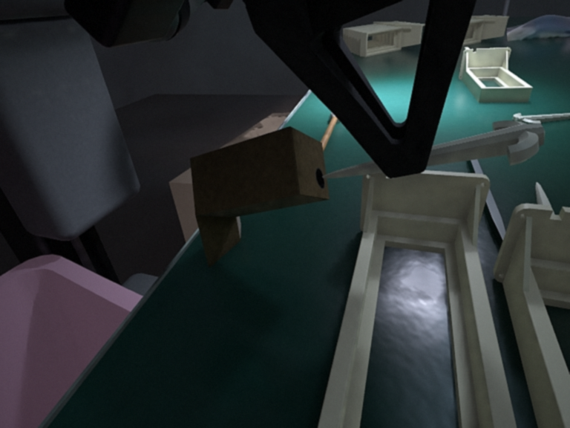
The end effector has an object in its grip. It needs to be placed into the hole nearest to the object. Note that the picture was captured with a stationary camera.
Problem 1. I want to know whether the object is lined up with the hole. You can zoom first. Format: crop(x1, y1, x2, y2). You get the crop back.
crop(300, 130, 400, 230)
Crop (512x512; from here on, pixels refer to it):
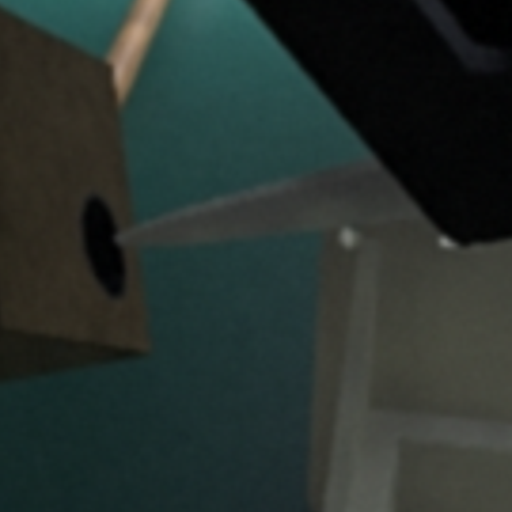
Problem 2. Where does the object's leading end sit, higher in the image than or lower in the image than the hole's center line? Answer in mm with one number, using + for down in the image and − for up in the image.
-0.5
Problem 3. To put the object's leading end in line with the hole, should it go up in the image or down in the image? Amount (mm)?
0.5 mm down
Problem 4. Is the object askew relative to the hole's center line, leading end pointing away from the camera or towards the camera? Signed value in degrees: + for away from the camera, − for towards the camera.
-1.7
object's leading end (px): (116, 240)
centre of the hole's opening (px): (104, 248)
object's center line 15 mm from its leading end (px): (278, 208)
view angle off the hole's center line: 68.0 degrees
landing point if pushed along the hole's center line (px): (97, 244)
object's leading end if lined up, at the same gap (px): (124, 243)
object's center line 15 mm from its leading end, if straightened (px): (276, 204)
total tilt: 2.1 degrees
